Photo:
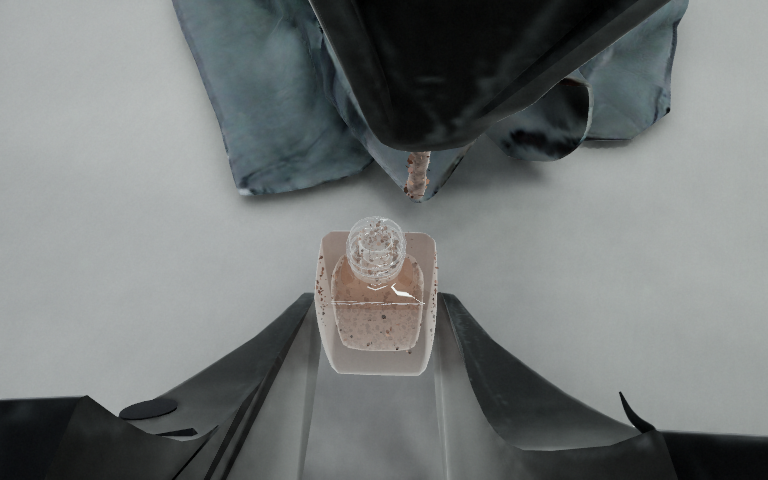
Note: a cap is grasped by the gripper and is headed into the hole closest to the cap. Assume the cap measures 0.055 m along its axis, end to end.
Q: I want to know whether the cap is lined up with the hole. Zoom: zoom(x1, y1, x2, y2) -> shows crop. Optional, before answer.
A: zoom(320, 100, 510, 290)
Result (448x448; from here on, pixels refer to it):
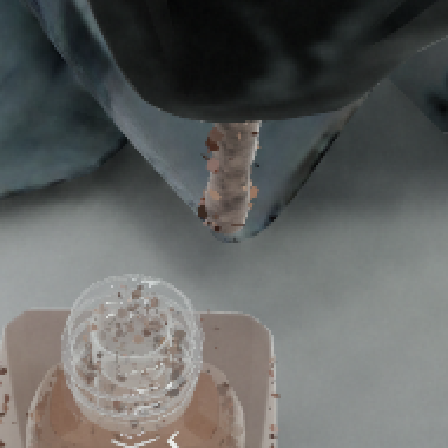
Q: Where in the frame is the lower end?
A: (221, 219)
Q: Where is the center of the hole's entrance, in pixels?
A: (131, 322)
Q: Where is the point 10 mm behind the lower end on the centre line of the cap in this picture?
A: (229, 147)
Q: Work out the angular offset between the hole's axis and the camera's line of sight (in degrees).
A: 36°
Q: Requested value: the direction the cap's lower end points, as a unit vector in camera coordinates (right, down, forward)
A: [-0.01, 0.46, 0.89]
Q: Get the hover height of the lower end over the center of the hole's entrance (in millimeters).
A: 7.2 mm
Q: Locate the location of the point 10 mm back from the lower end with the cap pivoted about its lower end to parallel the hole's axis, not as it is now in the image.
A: (227, 131)
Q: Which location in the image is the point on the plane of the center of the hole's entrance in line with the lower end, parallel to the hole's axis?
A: (216, 275)
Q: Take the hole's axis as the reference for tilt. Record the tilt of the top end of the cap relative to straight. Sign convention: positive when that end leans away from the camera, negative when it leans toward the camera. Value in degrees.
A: -8°
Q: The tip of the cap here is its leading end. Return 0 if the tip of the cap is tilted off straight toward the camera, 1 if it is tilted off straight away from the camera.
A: 1
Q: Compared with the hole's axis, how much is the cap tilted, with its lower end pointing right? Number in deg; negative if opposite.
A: -1
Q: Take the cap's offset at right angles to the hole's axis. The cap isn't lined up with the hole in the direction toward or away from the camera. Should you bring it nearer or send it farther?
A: Nearer
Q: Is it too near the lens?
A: No
